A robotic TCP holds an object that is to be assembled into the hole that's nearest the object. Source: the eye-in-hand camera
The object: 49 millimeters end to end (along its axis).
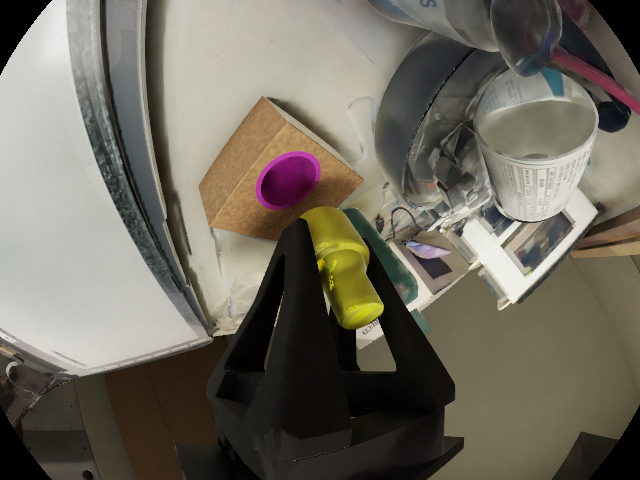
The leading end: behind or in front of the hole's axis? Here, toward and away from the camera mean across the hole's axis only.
Behind
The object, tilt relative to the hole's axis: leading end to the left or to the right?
Right
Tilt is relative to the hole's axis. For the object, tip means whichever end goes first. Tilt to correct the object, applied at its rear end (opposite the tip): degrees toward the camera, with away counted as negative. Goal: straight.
-20.5°
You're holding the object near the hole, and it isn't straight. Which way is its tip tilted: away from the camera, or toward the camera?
away
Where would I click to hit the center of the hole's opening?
(289, 182)
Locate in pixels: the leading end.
(319, 232)
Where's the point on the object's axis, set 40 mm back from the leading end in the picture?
(352, 298)
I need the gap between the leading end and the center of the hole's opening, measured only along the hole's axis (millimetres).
25.8 mm
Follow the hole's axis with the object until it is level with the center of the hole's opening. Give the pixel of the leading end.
(295, 196)
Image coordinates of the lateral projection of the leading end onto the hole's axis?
(313, 219)
